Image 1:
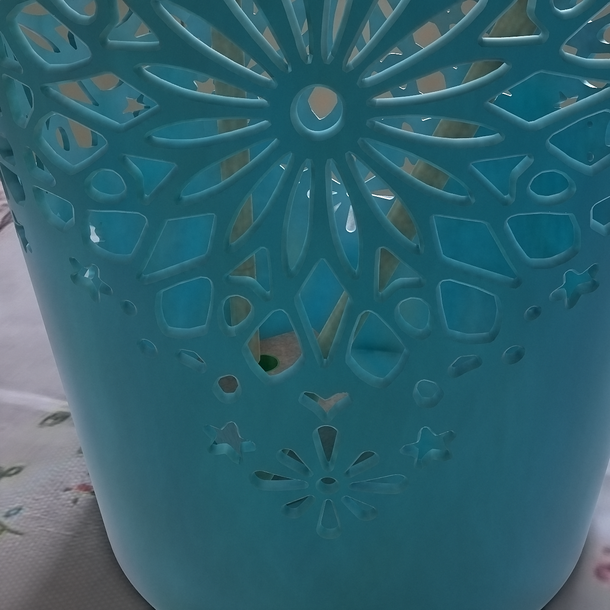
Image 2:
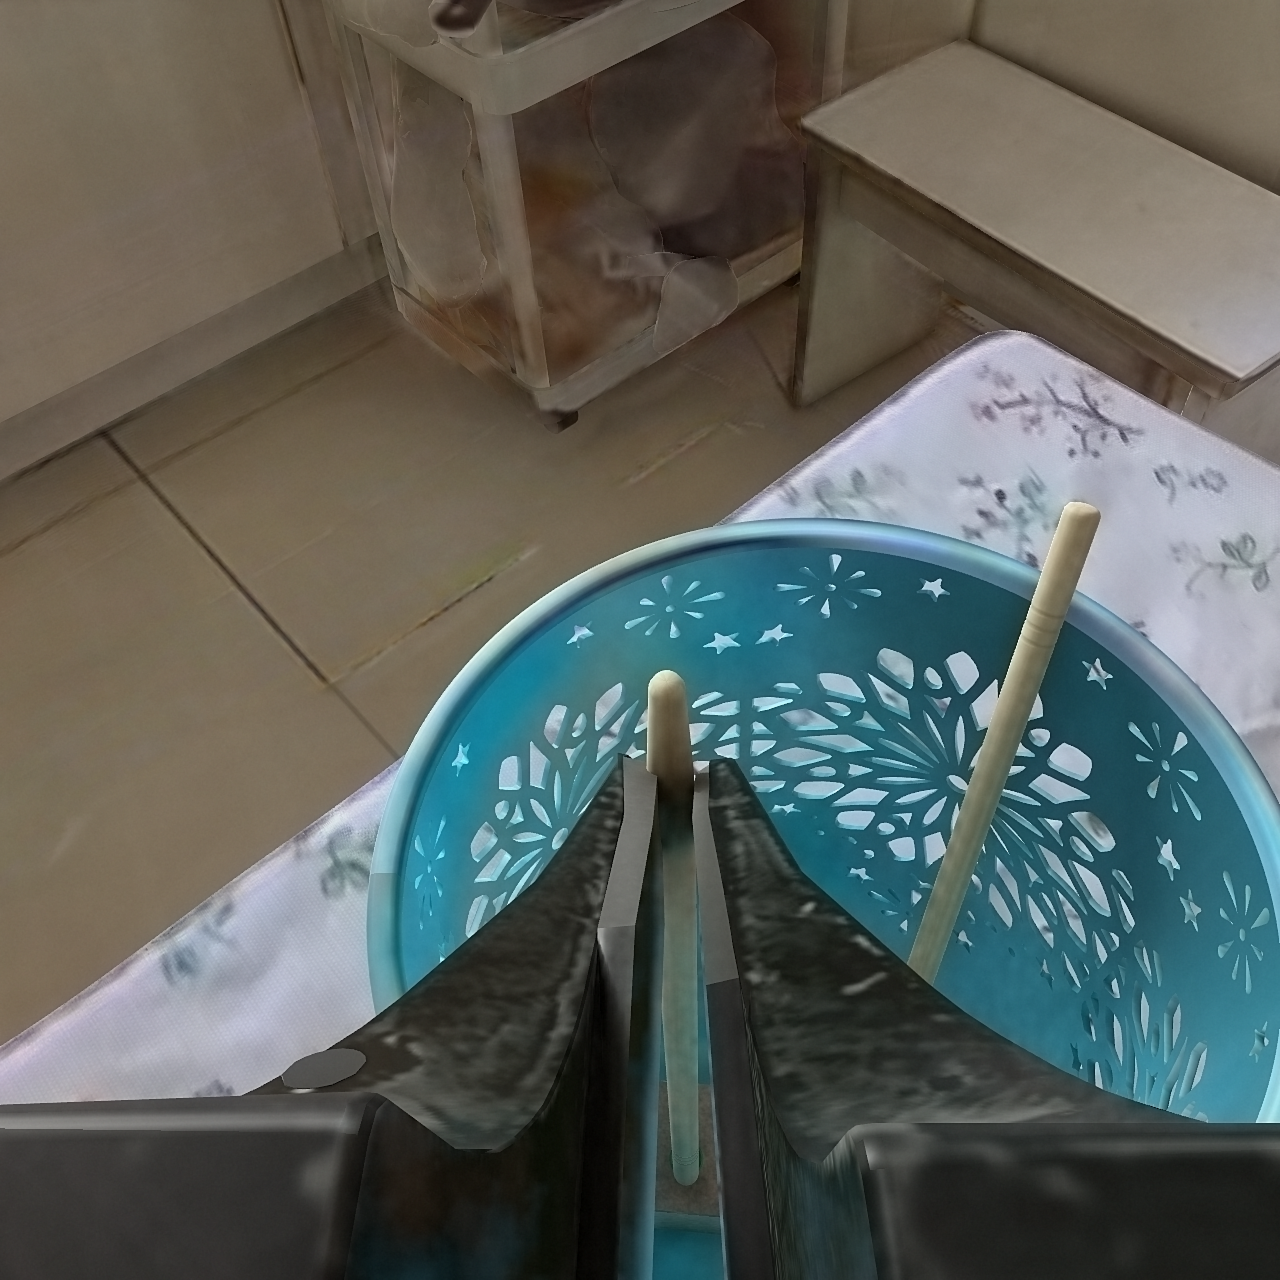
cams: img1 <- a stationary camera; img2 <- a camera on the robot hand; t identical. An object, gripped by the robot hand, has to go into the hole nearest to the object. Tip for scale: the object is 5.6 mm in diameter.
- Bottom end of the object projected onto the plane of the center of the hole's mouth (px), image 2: [686, 1174]
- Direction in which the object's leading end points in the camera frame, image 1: [0.02, 0.87, 0.48]
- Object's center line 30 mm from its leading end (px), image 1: [239, 235]
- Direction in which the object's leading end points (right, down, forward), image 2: [0.04, 0.60, 0.80]
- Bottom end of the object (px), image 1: [247, 363]
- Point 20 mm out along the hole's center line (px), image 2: [683, 1133]
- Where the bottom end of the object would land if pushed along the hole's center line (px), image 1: [247, 368]
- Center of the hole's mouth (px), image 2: [686, 1158]
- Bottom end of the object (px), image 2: [686, 1173]
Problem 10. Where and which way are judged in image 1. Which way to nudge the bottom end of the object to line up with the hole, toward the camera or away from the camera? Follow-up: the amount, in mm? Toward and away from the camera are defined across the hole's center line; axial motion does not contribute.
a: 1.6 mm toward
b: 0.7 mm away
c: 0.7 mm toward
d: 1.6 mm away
d
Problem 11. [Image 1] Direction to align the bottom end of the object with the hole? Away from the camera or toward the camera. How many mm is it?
Away, 1.6 mm
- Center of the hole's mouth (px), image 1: [261, 363]
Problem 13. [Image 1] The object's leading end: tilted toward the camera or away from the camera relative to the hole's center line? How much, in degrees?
Away, 0.8°
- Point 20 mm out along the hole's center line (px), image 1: [256, 281]
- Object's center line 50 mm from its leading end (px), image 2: [683, 1105]
